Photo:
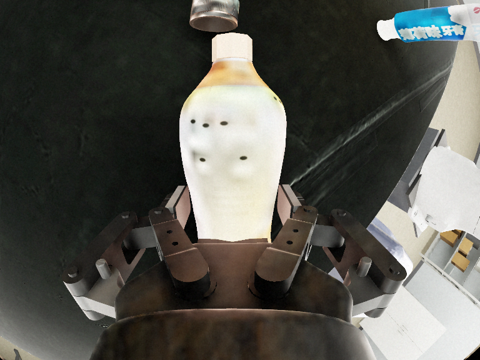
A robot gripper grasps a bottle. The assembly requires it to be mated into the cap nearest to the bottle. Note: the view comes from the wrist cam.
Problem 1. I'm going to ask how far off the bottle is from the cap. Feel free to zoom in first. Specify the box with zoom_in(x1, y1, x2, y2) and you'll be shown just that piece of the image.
zoom_in(150, 0, 320, 170)
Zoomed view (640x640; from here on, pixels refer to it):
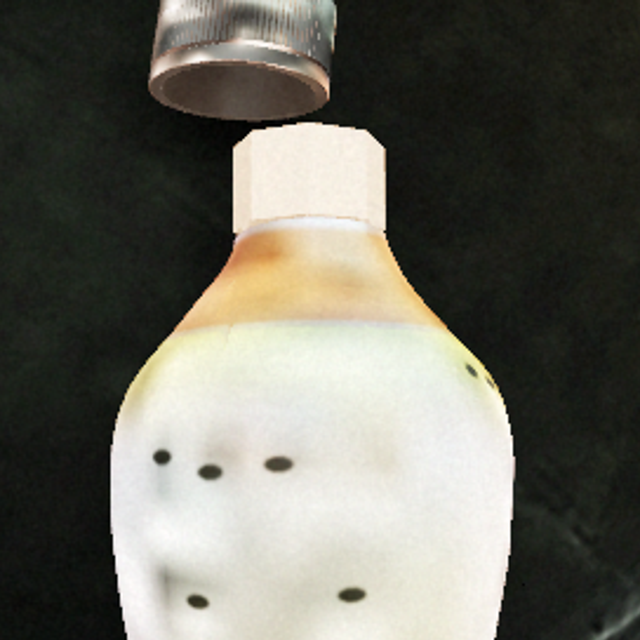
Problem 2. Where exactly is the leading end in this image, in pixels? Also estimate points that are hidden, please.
(308, 146)
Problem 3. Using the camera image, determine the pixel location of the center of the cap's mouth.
(238, 92)
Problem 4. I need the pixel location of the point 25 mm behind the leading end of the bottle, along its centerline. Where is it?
(309, 284)
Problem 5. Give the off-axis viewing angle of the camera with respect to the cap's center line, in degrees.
69.5
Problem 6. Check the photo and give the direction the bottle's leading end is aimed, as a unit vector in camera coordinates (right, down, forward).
[0.00, -0.94, -0.35]
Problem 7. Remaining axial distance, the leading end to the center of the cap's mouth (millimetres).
10 mm
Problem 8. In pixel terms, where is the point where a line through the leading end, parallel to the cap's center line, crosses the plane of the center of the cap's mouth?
(313, 92)
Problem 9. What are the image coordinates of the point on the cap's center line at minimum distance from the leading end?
(232, 145)
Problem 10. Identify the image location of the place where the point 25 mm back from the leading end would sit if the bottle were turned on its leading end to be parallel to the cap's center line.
(296, 284)
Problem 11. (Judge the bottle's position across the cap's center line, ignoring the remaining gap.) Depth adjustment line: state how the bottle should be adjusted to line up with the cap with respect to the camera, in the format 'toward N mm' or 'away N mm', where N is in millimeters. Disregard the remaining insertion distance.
away 3 mm
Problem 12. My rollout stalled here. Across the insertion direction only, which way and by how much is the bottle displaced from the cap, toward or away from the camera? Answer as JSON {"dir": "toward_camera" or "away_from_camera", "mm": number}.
{"dir": "toward_camera", "mm": 3}
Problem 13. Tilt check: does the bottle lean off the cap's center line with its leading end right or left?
Left
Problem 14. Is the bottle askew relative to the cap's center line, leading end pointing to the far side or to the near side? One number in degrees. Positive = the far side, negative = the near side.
1.0
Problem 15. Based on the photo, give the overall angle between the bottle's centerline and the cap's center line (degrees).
5.0
